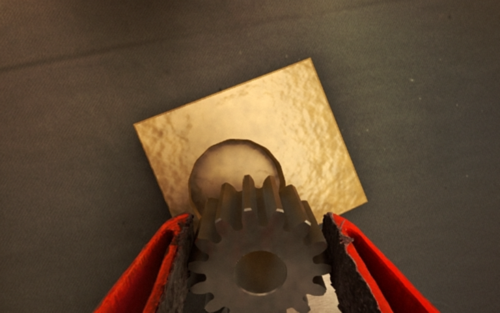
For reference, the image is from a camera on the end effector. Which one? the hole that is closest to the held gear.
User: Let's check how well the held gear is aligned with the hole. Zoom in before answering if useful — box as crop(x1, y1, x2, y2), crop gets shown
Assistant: crop(120, 43, 390, 313)
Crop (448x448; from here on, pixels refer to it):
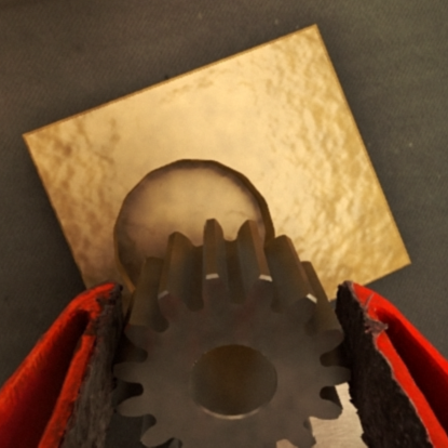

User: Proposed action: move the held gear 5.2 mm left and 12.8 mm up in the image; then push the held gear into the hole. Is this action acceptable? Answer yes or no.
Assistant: No. Swing the held gear's rear end 6.2° right and 19.0° up in the image, pivoting on its leading end. Then make that move, and guide it straight in.

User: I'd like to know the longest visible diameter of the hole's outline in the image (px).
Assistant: 163 px

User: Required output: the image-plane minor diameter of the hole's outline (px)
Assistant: 160 px

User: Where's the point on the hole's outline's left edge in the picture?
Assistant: [112, 240]

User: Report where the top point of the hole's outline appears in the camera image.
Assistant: [195, 158]

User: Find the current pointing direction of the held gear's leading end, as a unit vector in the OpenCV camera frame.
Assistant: [-0.02, -0.30, 0.95]

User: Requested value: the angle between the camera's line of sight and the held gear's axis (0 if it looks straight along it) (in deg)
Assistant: 31.8°

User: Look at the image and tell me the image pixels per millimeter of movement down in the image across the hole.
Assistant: 3.7

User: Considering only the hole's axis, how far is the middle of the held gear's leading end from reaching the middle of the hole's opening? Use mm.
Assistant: Hard to tell from nearly end-on: about 9 to 23 mm. A look from the side would settle it.

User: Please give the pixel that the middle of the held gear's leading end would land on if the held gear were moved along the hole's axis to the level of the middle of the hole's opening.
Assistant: [214, 287]

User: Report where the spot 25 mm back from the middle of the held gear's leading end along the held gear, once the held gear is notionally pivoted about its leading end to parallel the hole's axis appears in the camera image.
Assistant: [249, 336]
